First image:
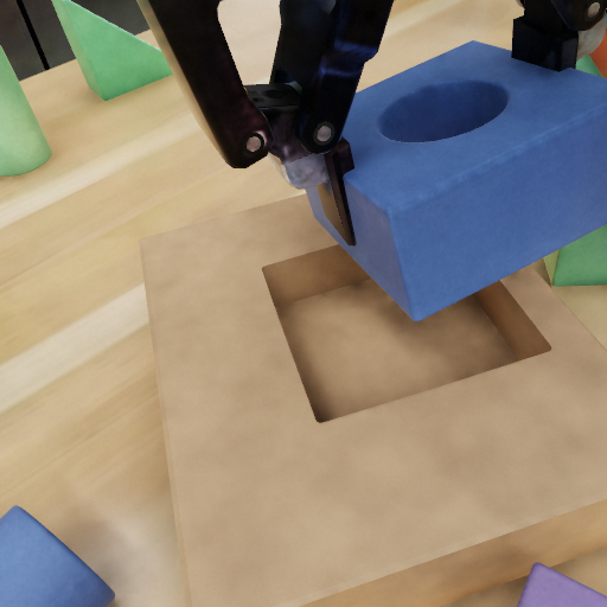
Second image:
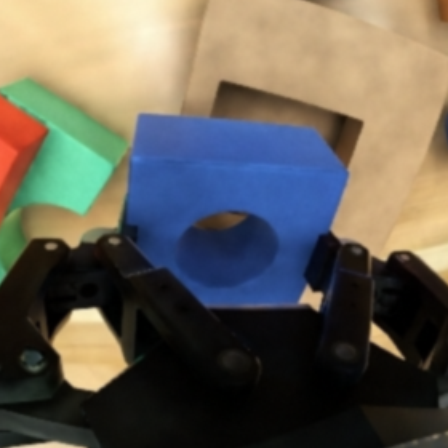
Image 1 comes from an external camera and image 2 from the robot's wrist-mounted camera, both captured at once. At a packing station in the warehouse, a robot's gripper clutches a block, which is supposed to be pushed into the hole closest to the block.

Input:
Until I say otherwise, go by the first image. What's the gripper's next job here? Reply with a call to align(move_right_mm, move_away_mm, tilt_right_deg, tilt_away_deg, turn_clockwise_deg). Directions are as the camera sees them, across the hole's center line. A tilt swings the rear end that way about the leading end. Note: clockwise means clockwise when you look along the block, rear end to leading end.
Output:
align(-21.2, -19.7, 9, -3, 8)
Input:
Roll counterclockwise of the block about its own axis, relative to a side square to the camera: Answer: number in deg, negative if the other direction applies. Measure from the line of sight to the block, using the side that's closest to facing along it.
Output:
28
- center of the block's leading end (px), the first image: (455, 214)
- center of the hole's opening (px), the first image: (391, 303)
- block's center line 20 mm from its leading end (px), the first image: (446, 162)
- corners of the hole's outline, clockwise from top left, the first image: (260, 266), (446, 213), (556, 349), (317, 425)
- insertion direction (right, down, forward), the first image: [0.13, 0.71, 0.69]
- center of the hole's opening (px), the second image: (272, 173)
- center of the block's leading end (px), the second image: (216, 196)
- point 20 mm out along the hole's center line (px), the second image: (279, 189)
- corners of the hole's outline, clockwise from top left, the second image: (218, 78), (365, 120), (312, 250), (180, 221)
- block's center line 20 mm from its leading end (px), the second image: (222, 224)
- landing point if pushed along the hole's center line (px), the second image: (215, 177)
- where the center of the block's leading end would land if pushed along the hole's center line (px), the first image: (452, 265)
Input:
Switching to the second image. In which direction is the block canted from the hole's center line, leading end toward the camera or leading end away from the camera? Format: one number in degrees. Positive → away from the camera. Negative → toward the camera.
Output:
-10
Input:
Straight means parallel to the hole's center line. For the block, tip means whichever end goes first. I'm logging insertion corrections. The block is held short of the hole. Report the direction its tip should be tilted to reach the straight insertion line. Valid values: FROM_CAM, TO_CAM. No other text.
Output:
FROM_CAM
